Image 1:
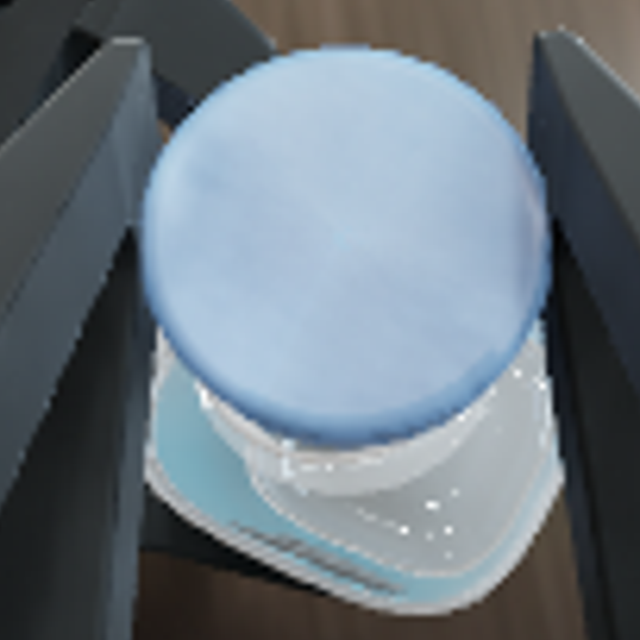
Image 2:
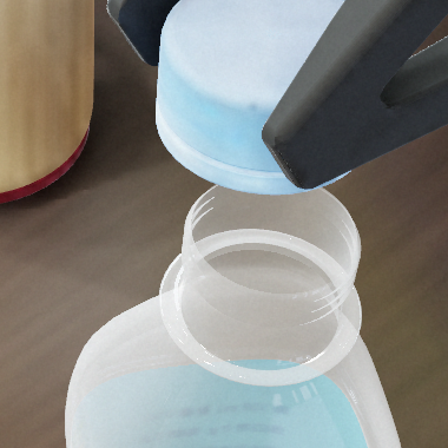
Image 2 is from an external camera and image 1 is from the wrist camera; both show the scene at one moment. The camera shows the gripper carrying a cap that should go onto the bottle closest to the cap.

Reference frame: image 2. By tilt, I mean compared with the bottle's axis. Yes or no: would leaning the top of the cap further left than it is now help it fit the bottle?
no
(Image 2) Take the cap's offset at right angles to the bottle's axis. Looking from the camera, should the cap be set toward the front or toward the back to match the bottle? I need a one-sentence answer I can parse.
It should be set toward the front.
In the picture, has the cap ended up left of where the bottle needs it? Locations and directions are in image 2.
Yes
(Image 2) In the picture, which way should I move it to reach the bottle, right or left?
right
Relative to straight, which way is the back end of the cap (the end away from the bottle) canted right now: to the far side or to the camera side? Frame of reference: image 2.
Far side
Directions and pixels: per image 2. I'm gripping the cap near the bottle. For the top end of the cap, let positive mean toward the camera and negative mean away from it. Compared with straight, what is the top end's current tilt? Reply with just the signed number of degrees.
-3
